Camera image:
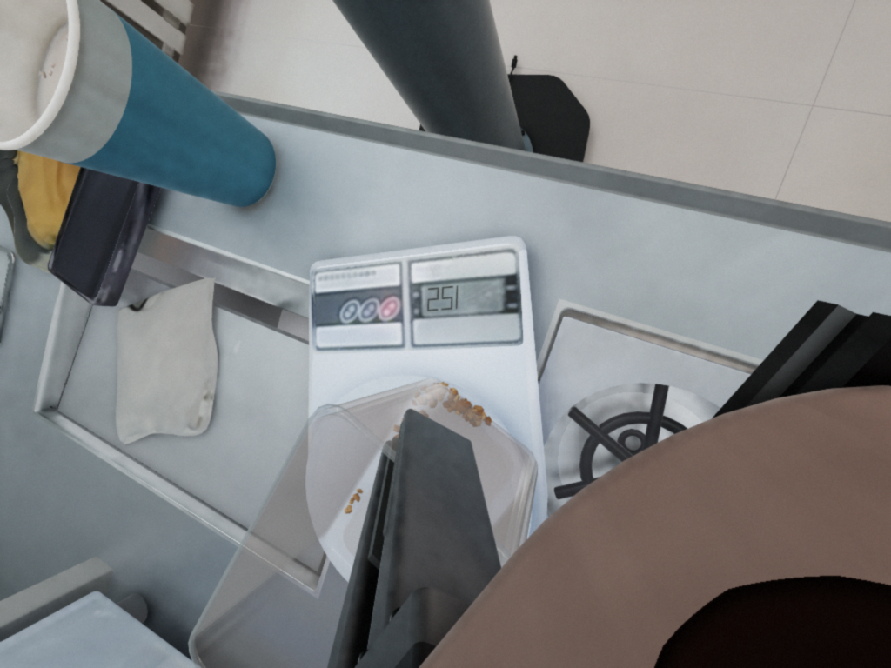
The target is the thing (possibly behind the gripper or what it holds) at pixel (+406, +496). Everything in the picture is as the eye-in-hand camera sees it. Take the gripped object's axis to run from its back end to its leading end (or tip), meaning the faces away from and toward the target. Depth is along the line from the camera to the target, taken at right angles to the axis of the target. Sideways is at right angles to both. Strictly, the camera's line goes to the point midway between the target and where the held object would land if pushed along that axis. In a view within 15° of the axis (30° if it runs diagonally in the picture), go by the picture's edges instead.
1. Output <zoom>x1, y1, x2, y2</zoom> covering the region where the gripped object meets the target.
<zoom>240, 128, 780, 668</zoom>
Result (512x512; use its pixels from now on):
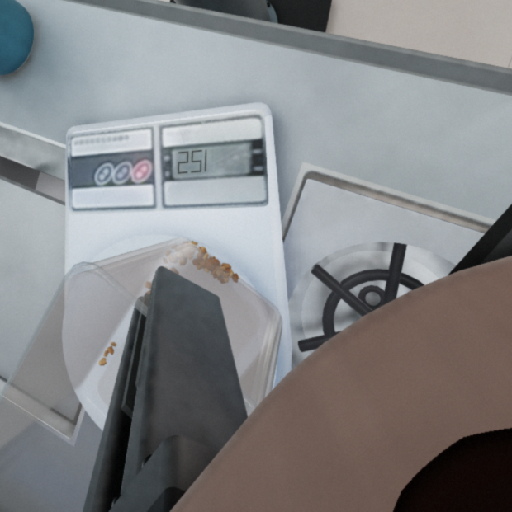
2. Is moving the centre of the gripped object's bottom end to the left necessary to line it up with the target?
Yes
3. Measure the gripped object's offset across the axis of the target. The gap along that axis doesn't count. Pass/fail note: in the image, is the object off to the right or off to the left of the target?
Off to the right
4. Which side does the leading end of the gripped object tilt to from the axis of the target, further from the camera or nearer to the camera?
Nearer
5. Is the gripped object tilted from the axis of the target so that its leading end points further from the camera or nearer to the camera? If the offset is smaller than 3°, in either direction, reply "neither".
Nearer
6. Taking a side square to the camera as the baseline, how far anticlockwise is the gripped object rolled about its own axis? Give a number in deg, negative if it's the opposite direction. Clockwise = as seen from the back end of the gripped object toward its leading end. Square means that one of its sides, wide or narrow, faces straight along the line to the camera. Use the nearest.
4
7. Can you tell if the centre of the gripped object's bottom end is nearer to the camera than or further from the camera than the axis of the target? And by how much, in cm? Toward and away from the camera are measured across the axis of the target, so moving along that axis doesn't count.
1.3 cm nearer
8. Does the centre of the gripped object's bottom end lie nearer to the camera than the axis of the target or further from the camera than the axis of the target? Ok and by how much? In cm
1.3 cm nearer
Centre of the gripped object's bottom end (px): [171, 356]
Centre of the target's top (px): [157, 349]
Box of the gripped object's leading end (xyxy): [79, 228, 292, 473]
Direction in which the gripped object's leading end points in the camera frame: [0.37, -0.09, 0.93]
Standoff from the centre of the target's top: 1.5 cm
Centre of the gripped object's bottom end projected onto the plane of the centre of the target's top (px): [180, 345]
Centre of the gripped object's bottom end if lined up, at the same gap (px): [147, 359]
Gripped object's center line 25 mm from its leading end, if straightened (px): [153, 377]
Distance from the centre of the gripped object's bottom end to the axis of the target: 1.5 cm
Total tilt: 6°
